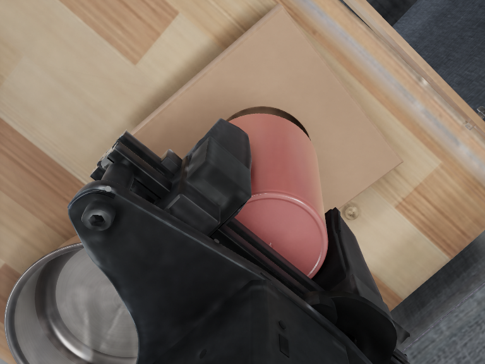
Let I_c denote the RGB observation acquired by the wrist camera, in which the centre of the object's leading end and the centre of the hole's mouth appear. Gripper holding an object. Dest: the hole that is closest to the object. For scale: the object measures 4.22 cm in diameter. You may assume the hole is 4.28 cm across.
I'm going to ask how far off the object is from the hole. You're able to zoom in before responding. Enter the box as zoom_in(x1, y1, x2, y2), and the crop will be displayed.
zoom_in(130, 40, 390, 300)
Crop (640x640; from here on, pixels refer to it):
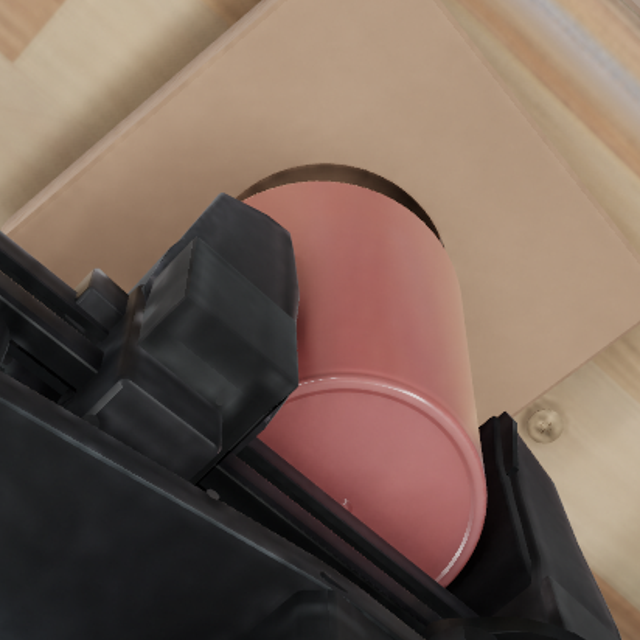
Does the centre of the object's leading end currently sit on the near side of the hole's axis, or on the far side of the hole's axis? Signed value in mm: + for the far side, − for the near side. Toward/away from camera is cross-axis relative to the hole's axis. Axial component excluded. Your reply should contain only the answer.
-6
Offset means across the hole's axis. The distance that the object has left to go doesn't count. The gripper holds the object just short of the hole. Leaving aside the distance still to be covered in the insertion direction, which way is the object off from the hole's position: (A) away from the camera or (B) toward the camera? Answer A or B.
B
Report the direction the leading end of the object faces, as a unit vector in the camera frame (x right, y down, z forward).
[-0.03, -0.41, 0.91]
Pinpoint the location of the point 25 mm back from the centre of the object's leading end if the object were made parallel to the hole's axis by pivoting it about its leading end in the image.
(319, 383)
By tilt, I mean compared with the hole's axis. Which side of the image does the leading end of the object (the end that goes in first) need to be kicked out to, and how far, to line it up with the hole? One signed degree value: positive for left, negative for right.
-2°
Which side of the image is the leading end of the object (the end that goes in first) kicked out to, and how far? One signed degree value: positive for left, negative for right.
2°
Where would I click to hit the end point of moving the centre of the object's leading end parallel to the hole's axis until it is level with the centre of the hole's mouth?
(312, 254)
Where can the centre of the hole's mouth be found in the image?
(323, 288)
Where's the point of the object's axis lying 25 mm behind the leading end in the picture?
(326, 397)
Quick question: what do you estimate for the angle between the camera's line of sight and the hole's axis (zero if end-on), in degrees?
17
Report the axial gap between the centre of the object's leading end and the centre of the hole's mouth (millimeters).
35
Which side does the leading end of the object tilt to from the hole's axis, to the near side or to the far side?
Near side
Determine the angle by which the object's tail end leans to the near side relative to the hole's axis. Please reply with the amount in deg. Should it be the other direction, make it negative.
-5
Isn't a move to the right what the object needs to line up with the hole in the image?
Yes
